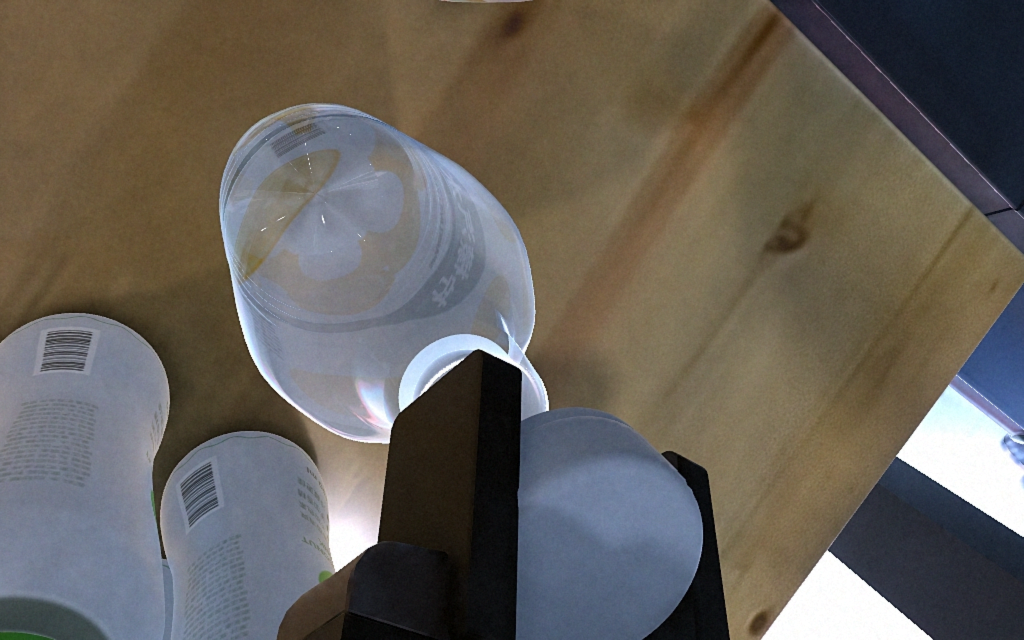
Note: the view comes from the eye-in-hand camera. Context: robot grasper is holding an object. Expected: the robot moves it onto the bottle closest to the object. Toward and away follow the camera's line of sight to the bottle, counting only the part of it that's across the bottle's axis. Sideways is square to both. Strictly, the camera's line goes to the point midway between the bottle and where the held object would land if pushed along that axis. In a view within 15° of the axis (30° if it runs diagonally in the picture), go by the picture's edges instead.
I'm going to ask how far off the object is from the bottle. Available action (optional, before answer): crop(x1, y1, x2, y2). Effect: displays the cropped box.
crop(270, 250, 640, 620)
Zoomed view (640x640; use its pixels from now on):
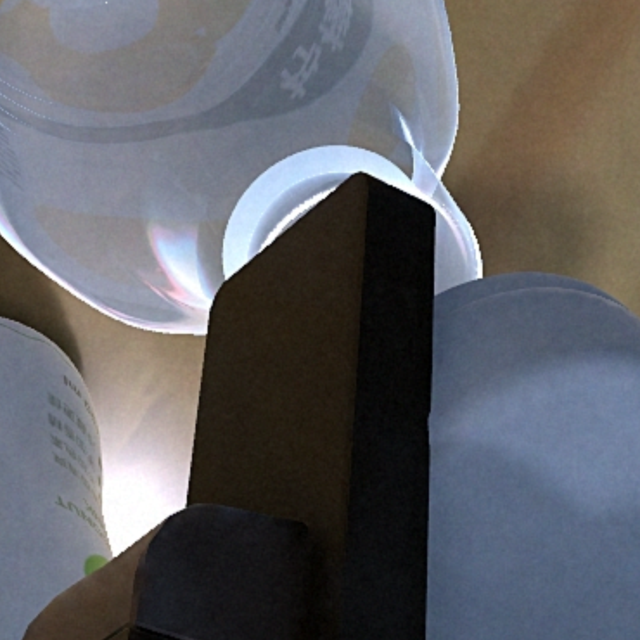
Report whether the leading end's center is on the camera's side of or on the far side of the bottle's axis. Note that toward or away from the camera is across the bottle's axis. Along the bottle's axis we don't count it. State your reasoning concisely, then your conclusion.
Leading end at (496, 445), bottle at (361, 293)
Gap along the axis ≈ 29.0 mm
Pushed straight on, it lands at (384, 296)
Its miss has a component of 15.8 px away from the camera
Scale that way ≈ 9.13 px/mm
Offset = 15.8 / 9.13 = 1.7 mm
So: Far side
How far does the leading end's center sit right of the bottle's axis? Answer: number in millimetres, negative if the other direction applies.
1.6
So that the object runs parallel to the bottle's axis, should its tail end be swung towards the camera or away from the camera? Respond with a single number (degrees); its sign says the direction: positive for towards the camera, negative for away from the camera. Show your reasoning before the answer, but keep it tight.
If it were straight, the object would be seen about 37° from end-on
It's seen about 36° from end-on
Its tail end leans 37 - 36 = 1° towards the camera, so its leading end points away from the camera
So: -1
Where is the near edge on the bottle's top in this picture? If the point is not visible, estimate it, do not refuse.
(291, 198)
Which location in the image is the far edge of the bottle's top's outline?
(427, 382)
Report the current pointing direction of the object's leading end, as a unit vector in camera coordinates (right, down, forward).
[-0.33, -0.29, 0.90]
